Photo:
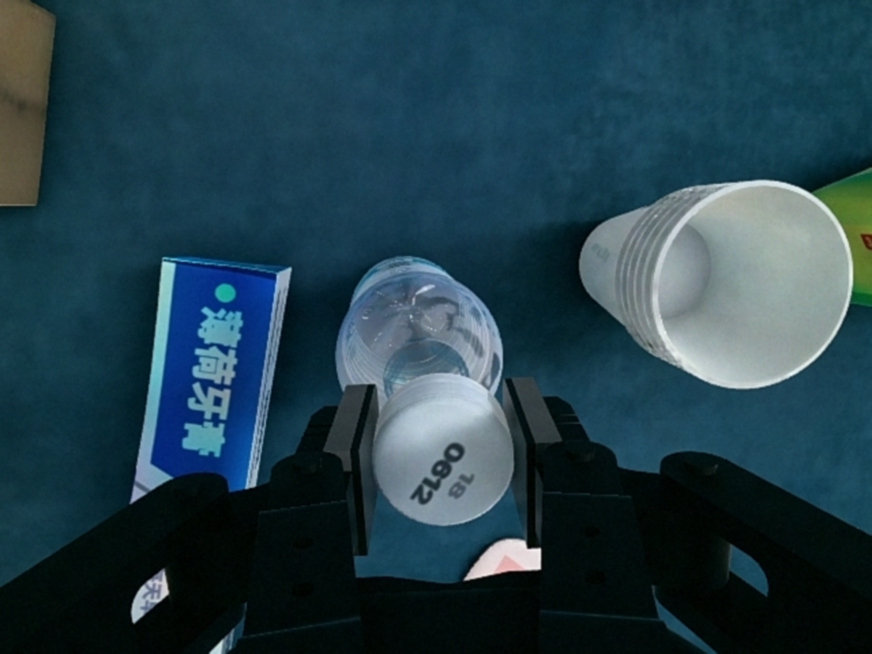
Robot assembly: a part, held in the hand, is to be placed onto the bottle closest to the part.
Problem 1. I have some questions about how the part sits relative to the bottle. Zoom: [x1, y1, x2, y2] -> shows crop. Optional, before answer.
[340, 290, 600, 550]
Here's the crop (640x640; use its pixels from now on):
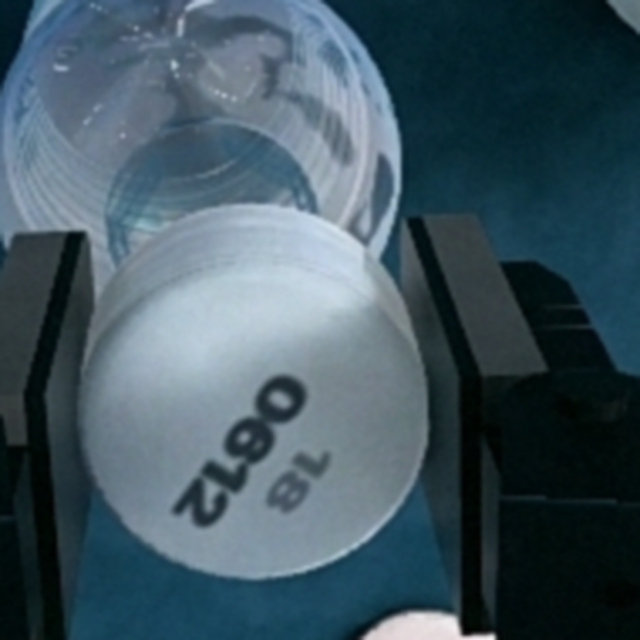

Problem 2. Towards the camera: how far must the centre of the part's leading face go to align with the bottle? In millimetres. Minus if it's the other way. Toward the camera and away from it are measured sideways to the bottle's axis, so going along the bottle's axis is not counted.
+0.3

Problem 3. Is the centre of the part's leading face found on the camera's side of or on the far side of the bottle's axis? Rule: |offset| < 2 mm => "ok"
ok

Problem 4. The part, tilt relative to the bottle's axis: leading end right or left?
right

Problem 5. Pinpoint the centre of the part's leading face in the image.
(249, 349)

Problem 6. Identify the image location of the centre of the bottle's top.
(221, 256)

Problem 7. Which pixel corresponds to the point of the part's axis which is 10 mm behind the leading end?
(252, 397)

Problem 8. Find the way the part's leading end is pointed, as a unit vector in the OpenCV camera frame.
[-0.01, -0.28, 0.96]

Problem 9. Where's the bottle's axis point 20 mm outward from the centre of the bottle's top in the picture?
(237, 311)

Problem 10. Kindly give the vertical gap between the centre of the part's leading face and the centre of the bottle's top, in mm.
30.8

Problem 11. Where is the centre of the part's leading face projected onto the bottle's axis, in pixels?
(247, 347)

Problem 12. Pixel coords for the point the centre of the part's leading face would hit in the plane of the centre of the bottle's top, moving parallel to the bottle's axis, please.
(223, 258)
